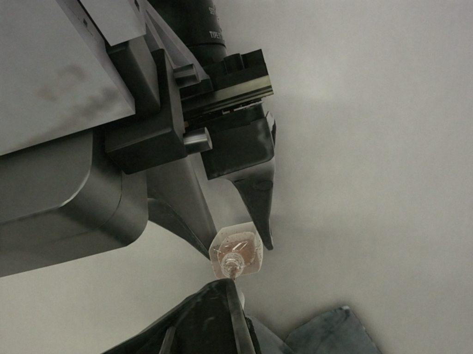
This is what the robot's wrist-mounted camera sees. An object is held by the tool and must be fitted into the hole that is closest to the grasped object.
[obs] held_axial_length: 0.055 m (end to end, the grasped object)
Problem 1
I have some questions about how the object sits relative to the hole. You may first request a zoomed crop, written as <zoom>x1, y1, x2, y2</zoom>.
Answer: <zoom>180, 220, 280, 320</zoom>
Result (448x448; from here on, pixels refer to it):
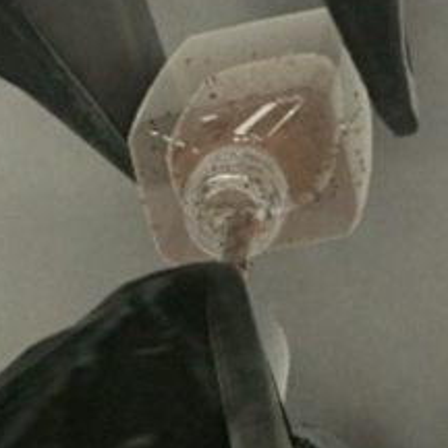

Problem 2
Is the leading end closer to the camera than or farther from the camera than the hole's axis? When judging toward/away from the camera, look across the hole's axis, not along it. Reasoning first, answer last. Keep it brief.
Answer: Leading end at (246, 219), hole at (230, 216)
Gap along the axis ≈ 1.3 mm
Pushed straight in, it lands at (247, 215)
Its miss has a component of 7.0 px closer to the camera
Scale that way ≈ 8.29 px/mm
Offset = 7.0 / 8.29 = 0.8 mm
=> closer

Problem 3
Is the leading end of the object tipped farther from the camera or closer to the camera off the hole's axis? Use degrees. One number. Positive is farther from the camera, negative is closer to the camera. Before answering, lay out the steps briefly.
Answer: If it were straight, the object would be seen about 25° from end-on
It's seen about 31° from end-on
Its back end leans 31 - 25 = 6° farther from the camera, so its leading end points closer to the camera
=> -6
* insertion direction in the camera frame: [0.13, -0.16, 0.98]
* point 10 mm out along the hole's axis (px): (217, 255)
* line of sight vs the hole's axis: 25°
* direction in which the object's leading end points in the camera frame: [0.11, -0.26, 0.96]
